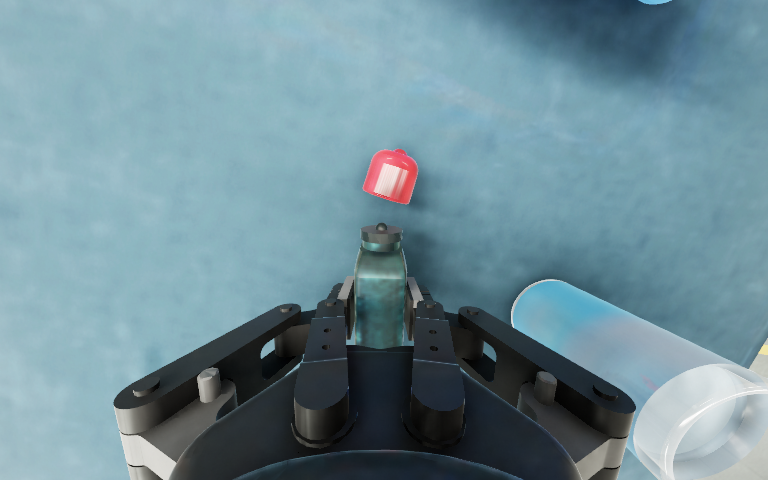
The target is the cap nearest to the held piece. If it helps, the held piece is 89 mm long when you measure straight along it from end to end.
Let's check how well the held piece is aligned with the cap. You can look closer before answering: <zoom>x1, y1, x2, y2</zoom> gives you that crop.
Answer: <zoom>300, 160, 490, 350</zoom>
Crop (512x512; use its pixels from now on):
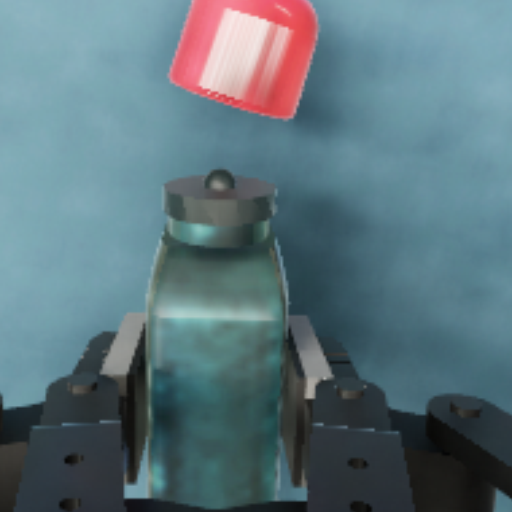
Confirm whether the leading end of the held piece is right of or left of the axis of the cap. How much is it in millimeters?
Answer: Right, 2.3 mm
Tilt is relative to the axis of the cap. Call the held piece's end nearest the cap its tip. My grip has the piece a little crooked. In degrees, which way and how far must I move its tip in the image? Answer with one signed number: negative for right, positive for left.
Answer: -16°
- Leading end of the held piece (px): (220, 168)
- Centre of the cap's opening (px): (230, 100)
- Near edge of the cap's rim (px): (228, 104)
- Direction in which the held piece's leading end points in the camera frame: [0.02, -0.96, -0.27]
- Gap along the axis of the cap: 13.1 mm
